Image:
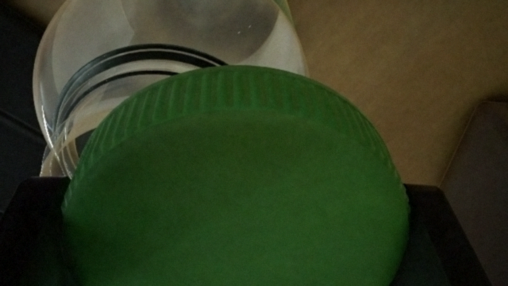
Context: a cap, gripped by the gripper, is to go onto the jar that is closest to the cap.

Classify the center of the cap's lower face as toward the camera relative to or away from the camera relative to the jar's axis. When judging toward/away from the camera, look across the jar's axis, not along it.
toward
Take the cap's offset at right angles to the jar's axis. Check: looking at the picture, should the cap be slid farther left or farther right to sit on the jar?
Farther left
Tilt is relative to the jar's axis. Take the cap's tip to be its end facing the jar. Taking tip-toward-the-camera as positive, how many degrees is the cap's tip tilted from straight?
-2 degrees
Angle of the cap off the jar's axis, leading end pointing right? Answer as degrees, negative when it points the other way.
-1
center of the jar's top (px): (154, 209)
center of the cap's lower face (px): (237, 211)
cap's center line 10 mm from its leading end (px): (238, 251)
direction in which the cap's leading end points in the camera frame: [-0.05, -0.55, 0.83]
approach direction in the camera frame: [-0.03, -0.58, 0.81]
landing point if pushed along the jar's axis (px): (237, 181)
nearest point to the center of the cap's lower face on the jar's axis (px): (147, 239)
